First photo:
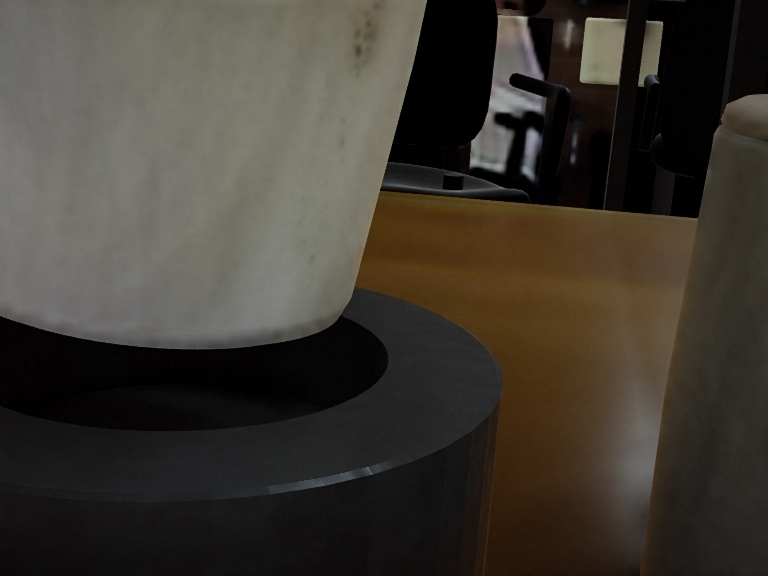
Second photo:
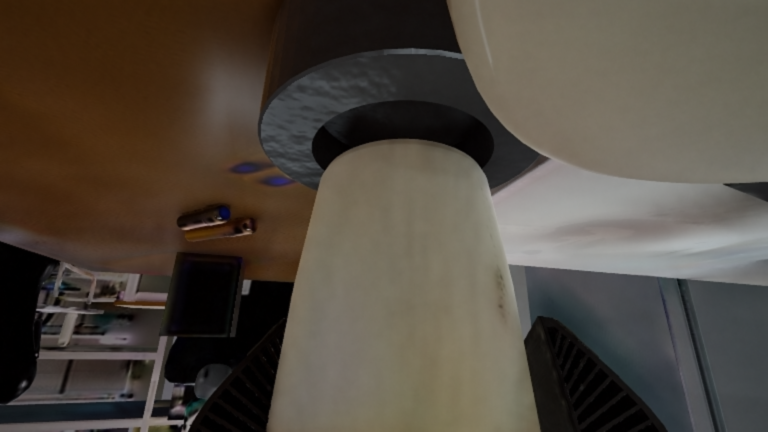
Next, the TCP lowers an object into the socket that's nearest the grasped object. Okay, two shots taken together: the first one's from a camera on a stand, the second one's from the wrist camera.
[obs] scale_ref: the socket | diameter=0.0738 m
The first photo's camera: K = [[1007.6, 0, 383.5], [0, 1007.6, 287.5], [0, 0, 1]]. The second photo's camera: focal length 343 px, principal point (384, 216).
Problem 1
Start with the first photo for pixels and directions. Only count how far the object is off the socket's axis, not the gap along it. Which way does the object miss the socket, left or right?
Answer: left

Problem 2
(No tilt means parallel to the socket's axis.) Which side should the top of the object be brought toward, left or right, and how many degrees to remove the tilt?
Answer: Left, 5.2°

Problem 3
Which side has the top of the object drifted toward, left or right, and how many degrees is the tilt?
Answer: Right, 5.2°

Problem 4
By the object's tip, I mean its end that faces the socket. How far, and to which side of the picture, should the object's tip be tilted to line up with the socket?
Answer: 5.2° to the right
